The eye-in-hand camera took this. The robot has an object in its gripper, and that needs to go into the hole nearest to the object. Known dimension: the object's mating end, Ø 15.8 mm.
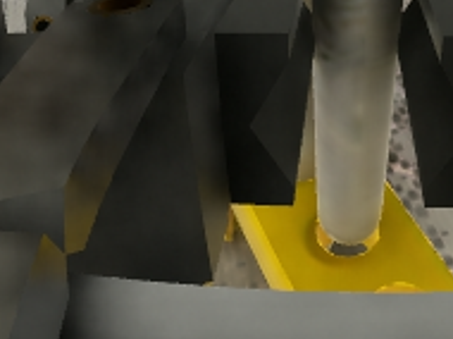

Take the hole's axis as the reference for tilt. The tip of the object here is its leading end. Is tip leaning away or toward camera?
toward

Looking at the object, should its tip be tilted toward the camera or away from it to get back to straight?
away
